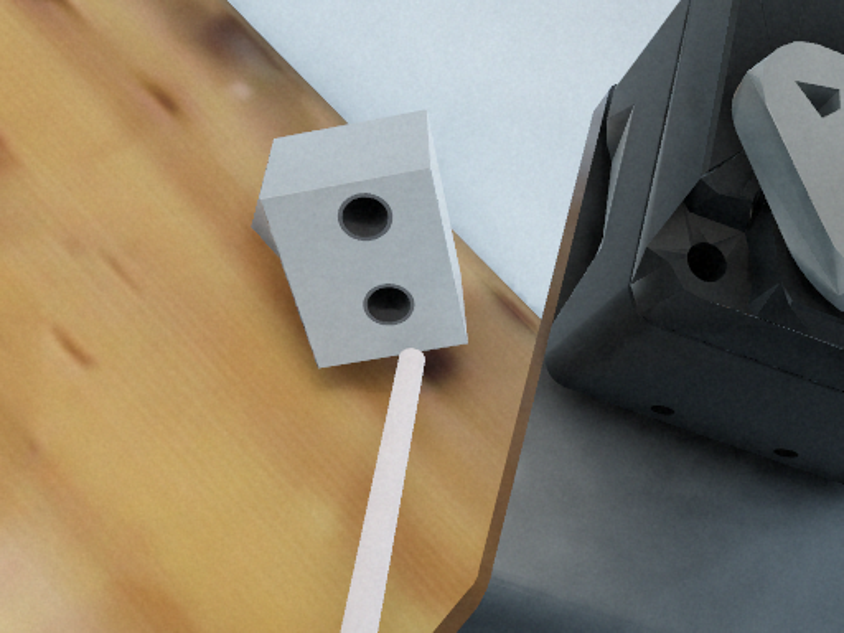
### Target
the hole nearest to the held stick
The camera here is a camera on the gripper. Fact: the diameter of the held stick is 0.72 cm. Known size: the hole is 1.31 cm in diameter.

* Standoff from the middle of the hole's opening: 27.5 mm
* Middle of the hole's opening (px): x=388, y=304
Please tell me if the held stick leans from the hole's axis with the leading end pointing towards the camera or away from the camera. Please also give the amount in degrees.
1 degree away
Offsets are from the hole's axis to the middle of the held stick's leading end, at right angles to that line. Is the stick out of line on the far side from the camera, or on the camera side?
On the camera side, 1.7 mm.
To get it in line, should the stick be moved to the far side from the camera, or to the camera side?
To the far side from the camera, 1.7 mm.
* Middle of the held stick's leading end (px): x=412, y=357
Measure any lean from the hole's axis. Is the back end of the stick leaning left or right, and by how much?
Left, 8°
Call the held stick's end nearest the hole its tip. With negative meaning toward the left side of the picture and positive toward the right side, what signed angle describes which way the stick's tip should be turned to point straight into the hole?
-8°
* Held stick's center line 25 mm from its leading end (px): x=400, y=417
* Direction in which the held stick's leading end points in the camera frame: [0.11, -0.58, 0.81]
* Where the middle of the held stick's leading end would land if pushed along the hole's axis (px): x=410, y=300
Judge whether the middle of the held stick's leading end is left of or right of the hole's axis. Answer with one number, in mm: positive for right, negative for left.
6.8
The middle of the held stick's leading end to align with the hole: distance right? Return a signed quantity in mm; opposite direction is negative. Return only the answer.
-6.8
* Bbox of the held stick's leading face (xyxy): [399, 347, 425, 367]
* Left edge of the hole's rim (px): x=367, y=305
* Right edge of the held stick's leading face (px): x=425, y=358
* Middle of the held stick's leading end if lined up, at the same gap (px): x=388, y=362
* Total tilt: 8 degrees
